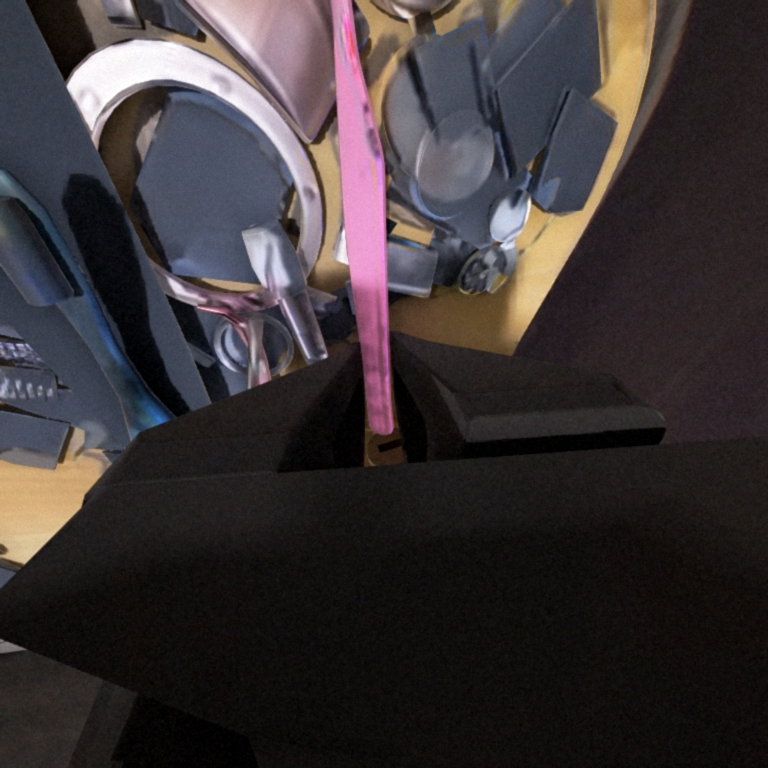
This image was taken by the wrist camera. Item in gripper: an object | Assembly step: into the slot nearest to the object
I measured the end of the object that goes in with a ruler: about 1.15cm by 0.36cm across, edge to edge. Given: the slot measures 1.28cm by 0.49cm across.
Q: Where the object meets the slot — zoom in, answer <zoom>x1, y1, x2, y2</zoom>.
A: <zoom>320, 350, 450, 480</zoom>
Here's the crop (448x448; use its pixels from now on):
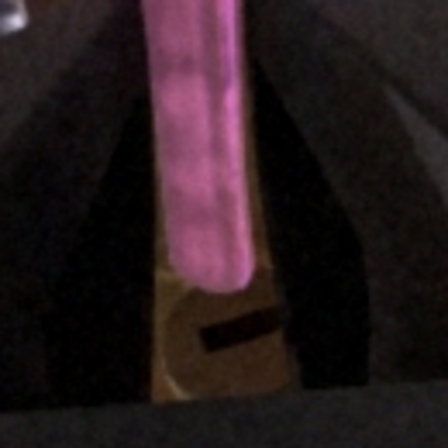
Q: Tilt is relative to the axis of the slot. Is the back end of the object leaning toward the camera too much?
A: Yes
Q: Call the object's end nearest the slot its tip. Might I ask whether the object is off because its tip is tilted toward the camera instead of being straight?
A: No
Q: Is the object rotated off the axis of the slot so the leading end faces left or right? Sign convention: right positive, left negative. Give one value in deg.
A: -11
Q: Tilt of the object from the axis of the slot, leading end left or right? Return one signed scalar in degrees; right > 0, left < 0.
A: -11
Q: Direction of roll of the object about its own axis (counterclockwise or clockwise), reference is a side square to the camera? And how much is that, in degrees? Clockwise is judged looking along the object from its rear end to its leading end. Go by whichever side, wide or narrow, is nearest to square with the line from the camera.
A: Clockwise, 26 degrees
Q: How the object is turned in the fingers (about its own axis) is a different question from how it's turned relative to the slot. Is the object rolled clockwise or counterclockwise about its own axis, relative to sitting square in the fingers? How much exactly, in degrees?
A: Clockwise, 25 degrees
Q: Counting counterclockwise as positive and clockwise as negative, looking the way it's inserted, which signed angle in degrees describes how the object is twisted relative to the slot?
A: -34°
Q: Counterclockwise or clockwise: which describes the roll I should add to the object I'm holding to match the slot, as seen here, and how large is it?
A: Counterclockwise, 34°.
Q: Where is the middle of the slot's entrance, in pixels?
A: x=240, y=329
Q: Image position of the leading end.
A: x=210, y=286
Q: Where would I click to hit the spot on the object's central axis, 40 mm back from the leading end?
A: x=191, y=33
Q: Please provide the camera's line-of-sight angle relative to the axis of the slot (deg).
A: 41 degrees
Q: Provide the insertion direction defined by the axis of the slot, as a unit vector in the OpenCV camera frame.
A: [0.24, 0.76, 0.60]
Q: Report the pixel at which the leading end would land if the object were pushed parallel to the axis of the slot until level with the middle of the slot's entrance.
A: x=228, y=332
